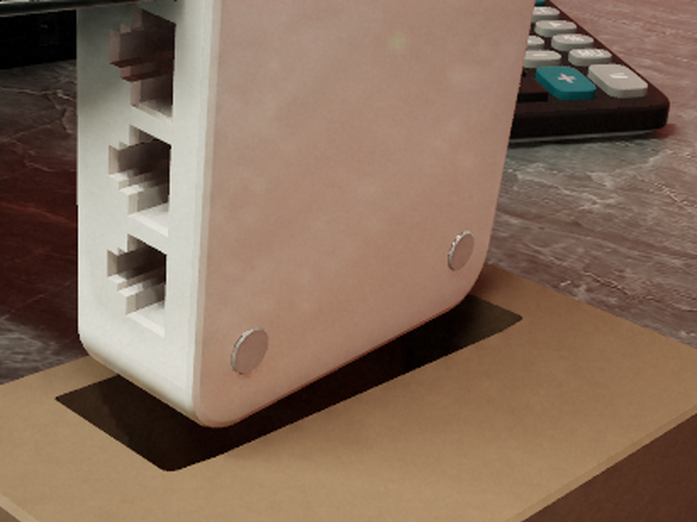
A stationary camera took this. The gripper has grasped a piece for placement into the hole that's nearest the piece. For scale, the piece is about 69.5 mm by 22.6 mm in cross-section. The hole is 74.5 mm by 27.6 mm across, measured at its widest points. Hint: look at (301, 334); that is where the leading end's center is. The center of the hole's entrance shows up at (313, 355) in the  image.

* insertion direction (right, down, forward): [-0.10, 0.87, 0.48]
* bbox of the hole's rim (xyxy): [50, 269, 529, 476]
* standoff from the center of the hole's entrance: 2.6 mm
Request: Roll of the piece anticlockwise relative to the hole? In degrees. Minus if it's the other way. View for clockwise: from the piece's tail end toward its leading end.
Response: 7
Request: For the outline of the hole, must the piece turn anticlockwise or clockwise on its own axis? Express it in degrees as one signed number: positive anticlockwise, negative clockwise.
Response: -7
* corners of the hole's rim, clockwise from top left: (50, 398), (414, 269), (529, 319), (172, 476)
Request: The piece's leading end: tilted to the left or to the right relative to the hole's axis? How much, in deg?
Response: left, 5°
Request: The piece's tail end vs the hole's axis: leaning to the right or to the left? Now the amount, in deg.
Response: right, 5°
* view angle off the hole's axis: 63°
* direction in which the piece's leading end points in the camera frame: [-0.19, 0.83, 0.53]
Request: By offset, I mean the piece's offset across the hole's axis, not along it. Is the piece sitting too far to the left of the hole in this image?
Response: Yes
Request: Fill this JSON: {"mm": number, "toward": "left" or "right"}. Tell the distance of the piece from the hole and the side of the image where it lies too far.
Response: {"mm": 1.9, "toward": "left"}
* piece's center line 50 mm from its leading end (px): (334, 20)
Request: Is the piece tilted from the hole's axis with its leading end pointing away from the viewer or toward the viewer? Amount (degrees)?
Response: away, 4°
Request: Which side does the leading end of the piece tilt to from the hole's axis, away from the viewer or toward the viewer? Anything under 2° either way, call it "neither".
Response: away
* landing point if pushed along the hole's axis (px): (301, 349)
